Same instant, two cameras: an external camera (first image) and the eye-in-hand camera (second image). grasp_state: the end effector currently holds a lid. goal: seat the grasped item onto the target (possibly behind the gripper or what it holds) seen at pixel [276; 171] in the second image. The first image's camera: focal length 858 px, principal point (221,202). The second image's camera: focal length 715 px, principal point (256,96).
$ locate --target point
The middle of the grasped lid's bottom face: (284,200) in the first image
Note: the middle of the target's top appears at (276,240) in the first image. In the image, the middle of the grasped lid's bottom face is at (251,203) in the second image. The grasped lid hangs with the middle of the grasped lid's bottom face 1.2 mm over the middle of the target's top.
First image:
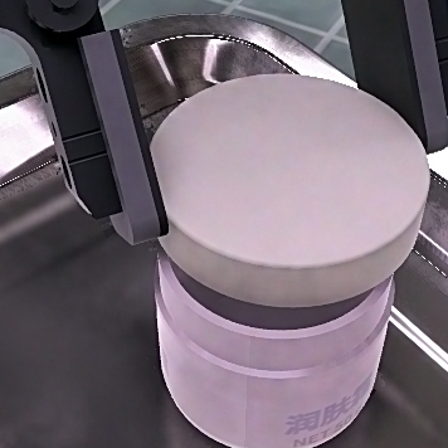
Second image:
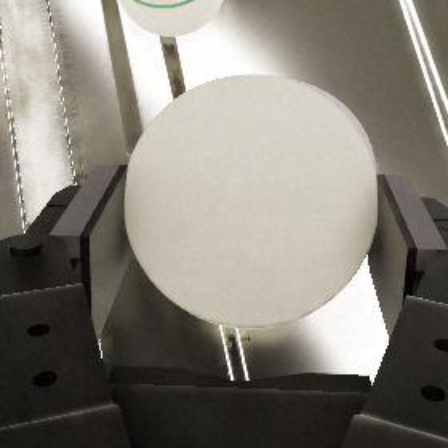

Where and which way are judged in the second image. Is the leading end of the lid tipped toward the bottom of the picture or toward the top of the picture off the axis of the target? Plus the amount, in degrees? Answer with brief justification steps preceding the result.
Leading end at (251,203)
10 mm back along its center line: (251,194)
If it were straight, that would be at (251,193)
The difference has a component of 0.4 px toward the bottom of the picture
At about 4.77 px/mm, that's 0.4 / 4.77 = 0.1 mm
Its back end leans asin(0.1 / 10) = 1° that way, so its leading end points toward the top of the picture
So: 1 degree up
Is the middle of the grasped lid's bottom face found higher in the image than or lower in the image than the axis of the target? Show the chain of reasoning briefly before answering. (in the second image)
Leading end at (251,203), target at (276,171)
Gap along the axis ≈ 1.2 mm
Pushed straight on, it lands at (251,204)
Its miss has a component of 33.1 px toward the bottom of the picture
Scale that way ≈ 4.4 px/mm
Offset = 33.1 / 4.4 = 7.5 mm
So: Lower
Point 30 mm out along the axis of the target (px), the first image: (284,119)
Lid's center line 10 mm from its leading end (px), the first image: (287,163)
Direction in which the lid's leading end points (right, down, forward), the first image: [0.00, 0.70, 0.71]
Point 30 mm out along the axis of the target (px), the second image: (281,132)
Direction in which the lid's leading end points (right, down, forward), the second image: [0.00, 0.33, 0.94]
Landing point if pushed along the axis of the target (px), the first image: (284,205)
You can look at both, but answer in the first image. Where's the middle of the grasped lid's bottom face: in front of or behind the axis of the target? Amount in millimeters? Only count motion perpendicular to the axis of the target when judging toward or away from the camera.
9.3 mm behind
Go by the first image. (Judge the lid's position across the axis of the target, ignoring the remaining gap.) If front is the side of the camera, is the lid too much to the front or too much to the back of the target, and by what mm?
Too much to the back, 9.3 mm.
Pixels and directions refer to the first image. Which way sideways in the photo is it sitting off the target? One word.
right
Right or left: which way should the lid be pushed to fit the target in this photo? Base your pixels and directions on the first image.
It should be pushed to the left.
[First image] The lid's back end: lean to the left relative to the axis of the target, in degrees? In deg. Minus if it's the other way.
0
